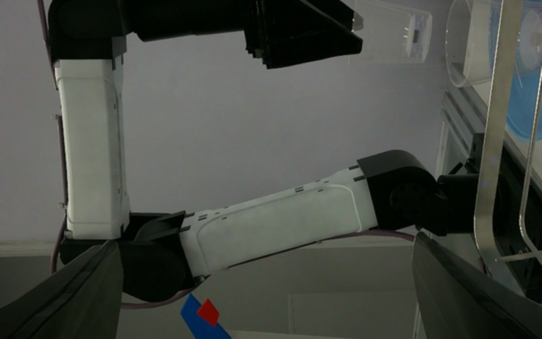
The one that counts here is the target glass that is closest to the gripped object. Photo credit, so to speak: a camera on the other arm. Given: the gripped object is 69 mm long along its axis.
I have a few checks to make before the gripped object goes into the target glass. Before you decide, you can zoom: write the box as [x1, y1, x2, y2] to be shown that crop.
[300, 0, 490, 190]
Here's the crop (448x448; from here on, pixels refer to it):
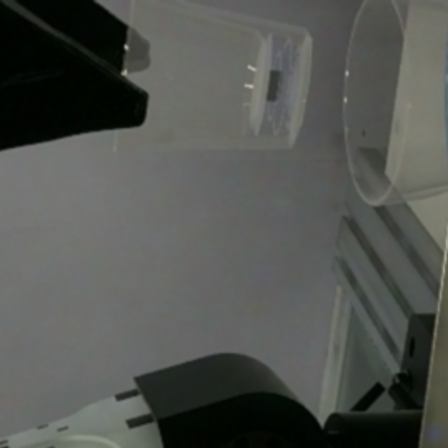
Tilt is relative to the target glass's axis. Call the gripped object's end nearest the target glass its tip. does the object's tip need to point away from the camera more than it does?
yes
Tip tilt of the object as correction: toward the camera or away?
As correction, the tip should be tilted 6.8° away from the camera.
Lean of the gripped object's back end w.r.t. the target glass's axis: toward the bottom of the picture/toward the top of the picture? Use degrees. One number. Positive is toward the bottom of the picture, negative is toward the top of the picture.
-7.4
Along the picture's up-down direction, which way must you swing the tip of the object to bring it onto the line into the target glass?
Upward
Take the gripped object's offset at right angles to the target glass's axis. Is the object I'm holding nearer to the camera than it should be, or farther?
It's farther than it should be.
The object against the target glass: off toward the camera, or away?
away
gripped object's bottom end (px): (300, 88)
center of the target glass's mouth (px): (374, 98)
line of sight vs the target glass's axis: 73.2 deg
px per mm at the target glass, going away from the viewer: 0.8
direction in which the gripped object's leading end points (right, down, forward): [0.99, 0.12, -0.09]
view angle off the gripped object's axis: 82.7 deg
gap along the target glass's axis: 25 mm
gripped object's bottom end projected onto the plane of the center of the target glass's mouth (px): (366, 86)
